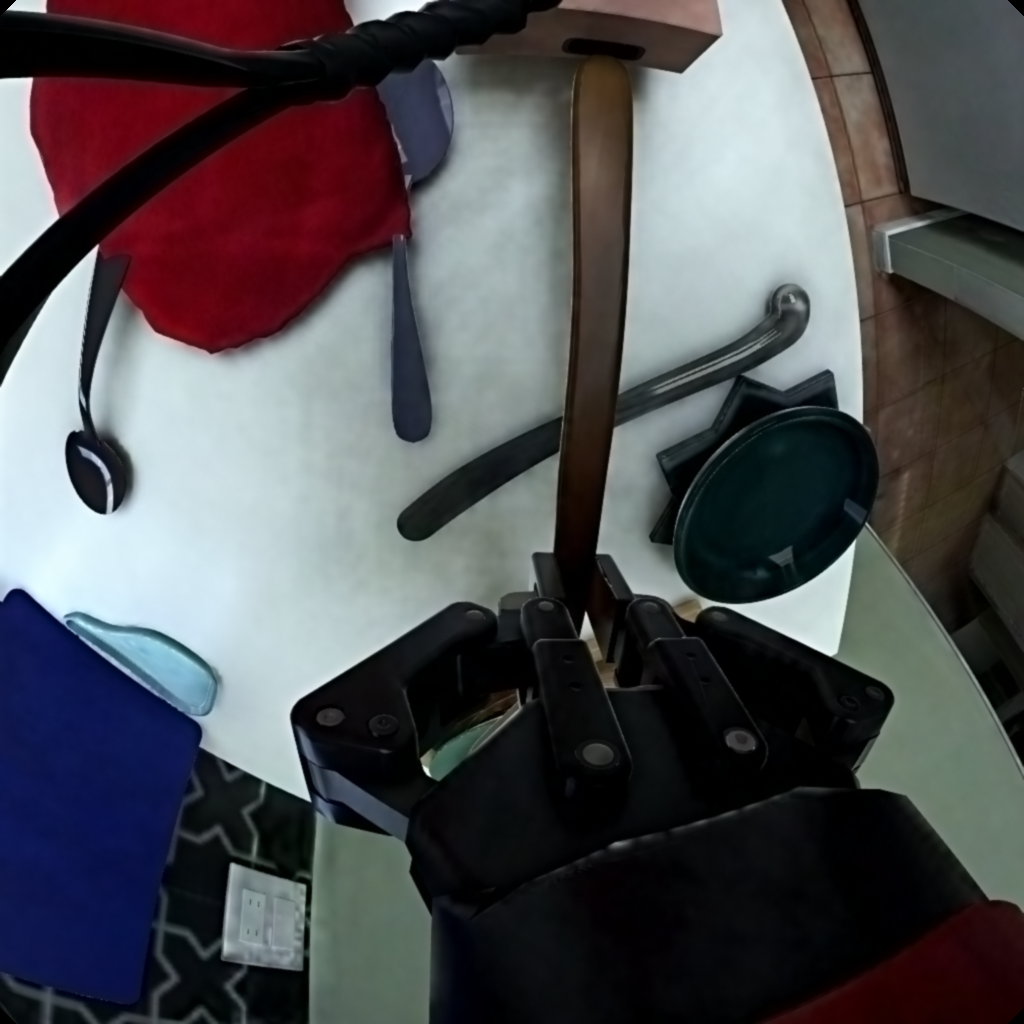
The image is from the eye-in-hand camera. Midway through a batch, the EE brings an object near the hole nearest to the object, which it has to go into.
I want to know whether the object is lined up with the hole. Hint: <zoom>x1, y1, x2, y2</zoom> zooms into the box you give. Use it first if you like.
<zoom>510, 0, 790, 280</zoom>
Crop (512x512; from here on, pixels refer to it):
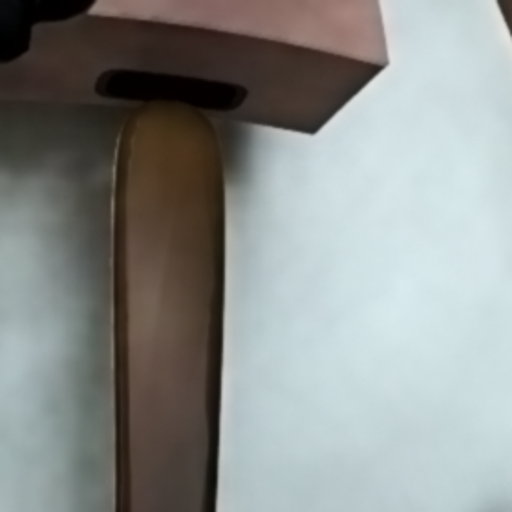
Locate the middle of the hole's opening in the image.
[171, 89]
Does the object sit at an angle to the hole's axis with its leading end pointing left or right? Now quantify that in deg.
Right, 4°
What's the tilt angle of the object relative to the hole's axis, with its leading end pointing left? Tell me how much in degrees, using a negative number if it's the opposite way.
-4
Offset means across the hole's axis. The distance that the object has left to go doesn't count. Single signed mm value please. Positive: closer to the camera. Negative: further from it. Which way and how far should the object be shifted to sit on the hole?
3.5
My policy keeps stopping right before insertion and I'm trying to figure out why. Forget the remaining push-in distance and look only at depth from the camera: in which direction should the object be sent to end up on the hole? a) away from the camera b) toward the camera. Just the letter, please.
b
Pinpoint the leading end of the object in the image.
[171, 104]
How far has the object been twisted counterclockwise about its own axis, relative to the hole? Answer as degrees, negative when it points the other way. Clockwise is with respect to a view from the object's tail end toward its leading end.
2
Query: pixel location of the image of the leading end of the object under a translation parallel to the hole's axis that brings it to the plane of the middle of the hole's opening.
[171, 99]
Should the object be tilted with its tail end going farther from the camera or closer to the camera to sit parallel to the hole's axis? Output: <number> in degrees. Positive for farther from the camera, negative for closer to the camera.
1
